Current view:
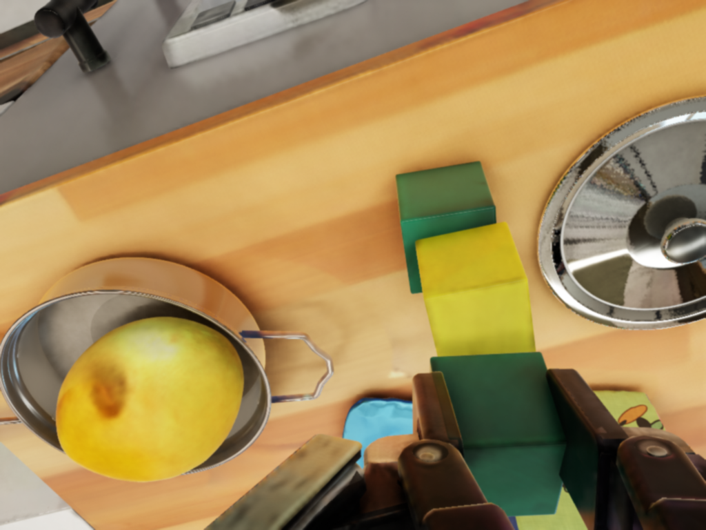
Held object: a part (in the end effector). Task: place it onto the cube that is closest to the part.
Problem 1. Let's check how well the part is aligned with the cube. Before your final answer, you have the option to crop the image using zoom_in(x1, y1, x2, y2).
zoom_in(280, 150, 640, 510)
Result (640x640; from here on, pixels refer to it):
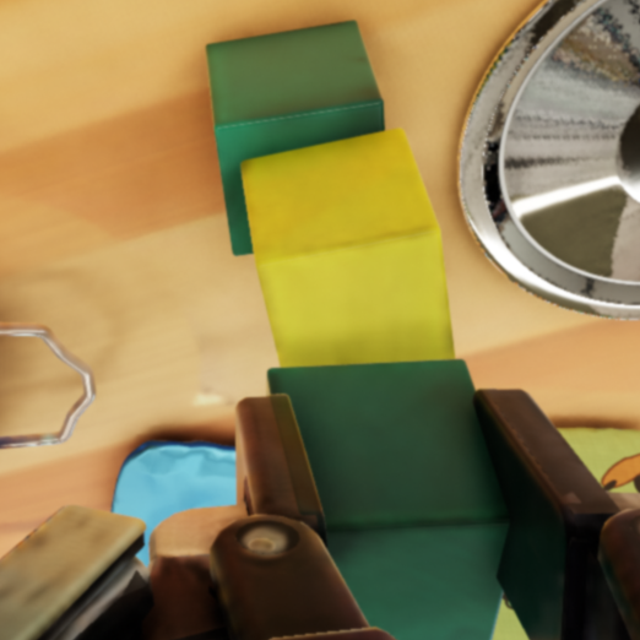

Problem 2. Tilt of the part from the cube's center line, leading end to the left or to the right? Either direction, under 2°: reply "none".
none

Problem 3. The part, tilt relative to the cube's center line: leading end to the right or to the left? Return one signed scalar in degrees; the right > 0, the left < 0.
-1

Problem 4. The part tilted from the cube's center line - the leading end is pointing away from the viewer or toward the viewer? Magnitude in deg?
0°

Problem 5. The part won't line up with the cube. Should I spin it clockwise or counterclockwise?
Spin it 10° counterclockwise.

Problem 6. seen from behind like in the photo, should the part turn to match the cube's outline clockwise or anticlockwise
anticlockwise

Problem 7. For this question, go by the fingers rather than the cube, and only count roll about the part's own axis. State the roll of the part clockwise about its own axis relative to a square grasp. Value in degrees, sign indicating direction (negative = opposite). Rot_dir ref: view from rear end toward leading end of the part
-1

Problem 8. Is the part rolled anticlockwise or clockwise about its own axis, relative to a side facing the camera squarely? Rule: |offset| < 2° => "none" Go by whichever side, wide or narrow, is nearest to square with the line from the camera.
clockwise

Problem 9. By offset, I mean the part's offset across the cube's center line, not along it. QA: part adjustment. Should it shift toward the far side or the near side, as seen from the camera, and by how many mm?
Near side, 6.7 mm

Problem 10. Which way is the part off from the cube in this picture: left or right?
left

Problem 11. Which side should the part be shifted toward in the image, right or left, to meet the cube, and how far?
Right, 4.1 mm

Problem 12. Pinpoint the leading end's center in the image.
[358, 428]

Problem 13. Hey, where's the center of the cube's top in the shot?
[360, 320]

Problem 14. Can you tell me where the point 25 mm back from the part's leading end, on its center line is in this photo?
[391, 567]

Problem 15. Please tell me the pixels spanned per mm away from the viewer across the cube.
4.5

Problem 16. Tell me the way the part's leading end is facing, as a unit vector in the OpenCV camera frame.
[-0.02, -0.60, 0.80]

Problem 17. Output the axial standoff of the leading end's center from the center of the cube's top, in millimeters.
16.2 mm

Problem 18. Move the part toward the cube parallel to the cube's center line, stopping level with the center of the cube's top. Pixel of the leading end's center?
[342, 354]

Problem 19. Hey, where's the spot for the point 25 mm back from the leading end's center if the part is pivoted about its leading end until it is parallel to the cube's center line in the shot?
[389, 566]

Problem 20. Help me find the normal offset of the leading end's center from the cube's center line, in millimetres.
7.9 mm
